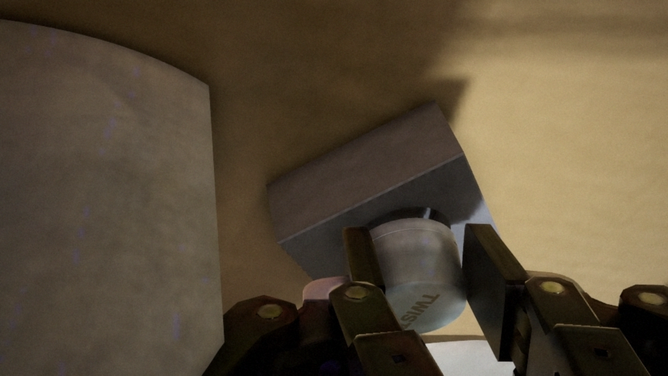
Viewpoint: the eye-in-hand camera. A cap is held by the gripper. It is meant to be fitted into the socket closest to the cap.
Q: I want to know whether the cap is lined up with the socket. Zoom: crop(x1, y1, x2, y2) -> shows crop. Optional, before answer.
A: crop(270, 156, 490, 376)
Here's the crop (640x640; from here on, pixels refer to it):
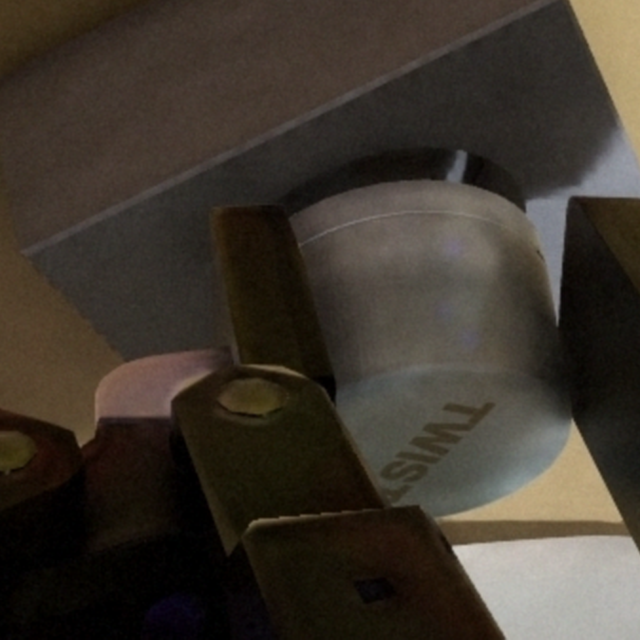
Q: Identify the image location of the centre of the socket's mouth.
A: (378, 251)
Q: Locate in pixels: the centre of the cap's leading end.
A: (391, 274)
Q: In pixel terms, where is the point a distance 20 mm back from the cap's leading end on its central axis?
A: (423, 436)
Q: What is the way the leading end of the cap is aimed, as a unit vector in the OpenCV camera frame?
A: [-0.08, -0.73, 0.68]
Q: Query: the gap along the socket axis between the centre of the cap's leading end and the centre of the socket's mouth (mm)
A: 4 mm
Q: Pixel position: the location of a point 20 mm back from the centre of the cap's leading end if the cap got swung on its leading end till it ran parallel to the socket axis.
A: (449, 429)
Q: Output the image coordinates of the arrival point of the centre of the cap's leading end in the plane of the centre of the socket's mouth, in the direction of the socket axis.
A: (380, 246)
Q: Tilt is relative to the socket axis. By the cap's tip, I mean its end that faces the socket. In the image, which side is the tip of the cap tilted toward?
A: Right
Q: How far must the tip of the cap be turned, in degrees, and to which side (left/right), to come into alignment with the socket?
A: 8 degrees, left
